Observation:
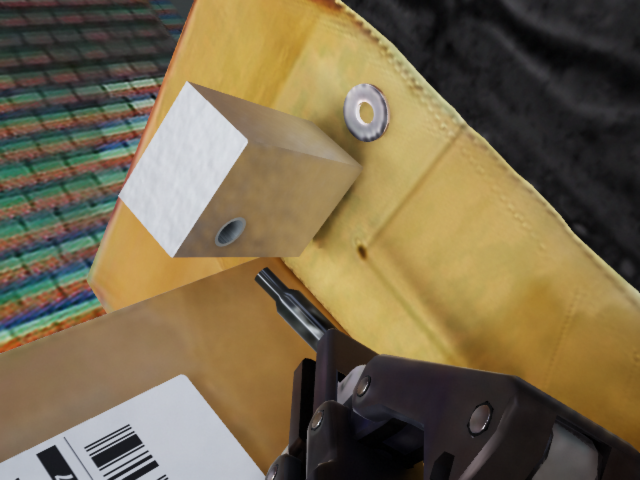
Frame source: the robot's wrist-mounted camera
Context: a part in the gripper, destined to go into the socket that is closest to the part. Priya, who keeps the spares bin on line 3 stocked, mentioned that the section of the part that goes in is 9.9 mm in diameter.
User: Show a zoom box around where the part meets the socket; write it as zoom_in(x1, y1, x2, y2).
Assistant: zoom_in(140, 180, 320, 360)
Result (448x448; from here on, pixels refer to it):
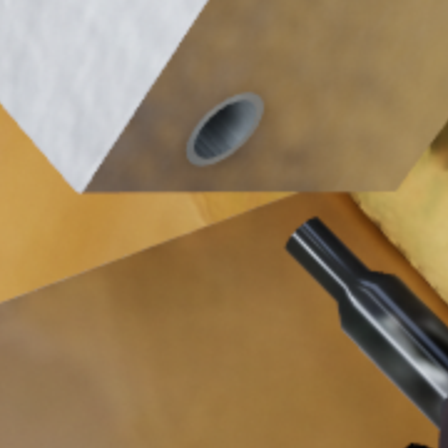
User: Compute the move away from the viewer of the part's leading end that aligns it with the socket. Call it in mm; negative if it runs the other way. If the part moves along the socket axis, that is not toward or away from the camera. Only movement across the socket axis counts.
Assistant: 7.4
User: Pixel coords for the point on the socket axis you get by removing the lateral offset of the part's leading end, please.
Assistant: [328, 240]
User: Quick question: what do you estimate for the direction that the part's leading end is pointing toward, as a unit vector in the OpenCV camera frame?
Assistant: [-0.69, -0.67, 0.26]
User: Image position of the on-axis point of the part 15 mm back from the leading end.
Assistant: [380, 313]
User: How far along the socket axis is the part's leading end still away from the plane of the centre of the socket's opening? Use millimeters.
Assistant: 23.3 mm
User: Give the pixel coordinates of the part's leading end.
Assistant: [301, 233]
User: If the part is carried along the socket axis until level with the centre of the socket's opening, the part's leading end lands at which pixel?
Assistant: [196, 119]
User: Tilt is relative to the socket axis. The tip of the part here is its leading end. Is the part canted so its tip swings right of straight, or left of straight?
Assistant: Left
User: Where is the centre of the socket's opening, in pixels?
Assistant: [225, 129]
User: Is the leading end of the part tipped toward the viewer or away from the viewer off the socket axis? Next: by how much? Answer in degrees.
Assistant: Toward, 9°
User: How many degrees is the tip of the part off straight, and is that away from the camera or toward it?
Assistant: 9°, toward the camera
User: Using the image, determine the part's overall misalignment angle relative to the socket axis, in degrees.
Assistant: 9°
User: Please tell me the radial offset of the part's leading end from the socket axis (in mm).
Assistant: 7.7 mm
